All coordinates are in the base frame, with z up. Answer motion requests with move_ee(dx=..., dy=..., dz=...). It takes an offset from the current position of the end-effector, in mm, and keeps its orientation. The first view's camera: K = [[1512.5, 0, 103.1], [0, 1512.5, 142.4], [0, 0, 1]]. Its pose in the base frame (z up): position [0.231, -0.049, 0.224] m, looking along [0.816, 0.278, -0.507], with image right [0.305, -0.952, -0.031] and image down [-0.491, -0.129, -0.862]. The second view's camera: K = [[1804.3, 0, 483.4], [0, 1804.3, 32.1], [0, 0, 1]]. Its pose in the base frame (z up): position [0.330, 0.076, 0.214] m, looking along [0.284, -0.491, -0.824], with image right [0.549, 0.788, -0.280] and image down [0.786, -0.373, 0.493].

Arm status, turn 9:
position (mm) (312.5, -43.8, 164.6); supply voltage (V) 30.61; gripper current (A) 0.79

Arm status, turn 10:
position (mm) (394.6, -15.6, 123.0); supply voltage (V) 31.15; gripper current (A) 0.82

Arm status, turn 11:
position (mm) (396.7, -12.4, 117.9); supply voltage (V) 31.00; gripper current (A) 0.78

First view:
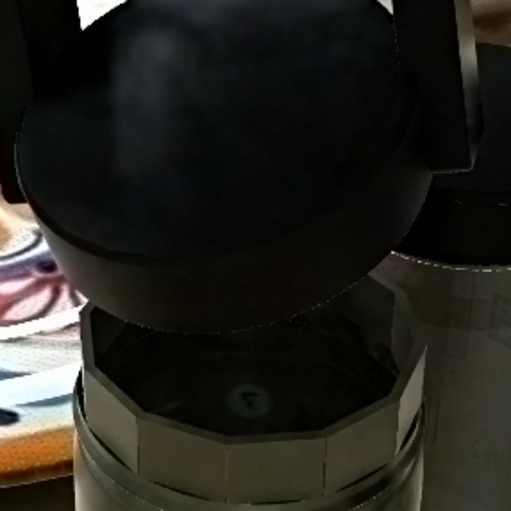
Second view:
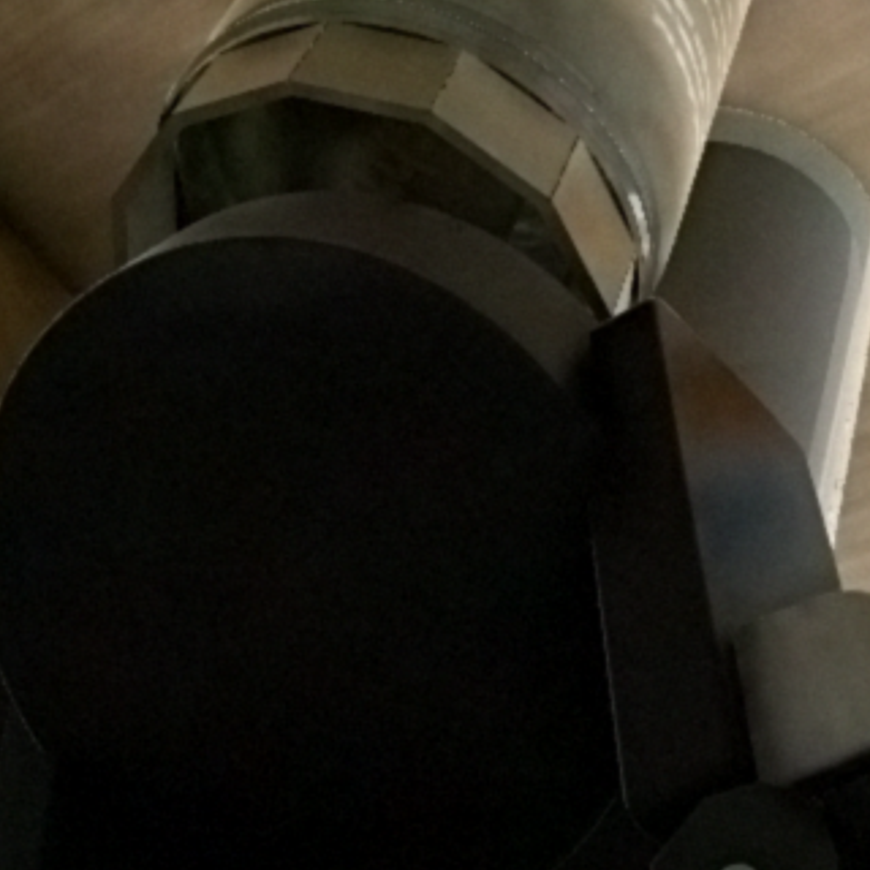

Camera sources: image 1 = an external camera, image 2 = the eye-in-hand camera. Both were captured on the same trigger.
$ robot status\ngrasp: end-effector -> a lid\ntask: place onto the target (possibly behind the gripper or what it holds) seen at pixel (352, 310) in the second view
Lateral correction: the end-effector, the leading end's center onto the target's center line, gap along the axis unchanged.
move_ee(dx=-6.9, dy=-3.9, dz=0.0)
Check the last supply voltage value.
31.00 V
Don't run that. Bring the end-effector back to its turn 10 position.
move_ee(dx=-2.1, dy=-3.2, dz=5.1)
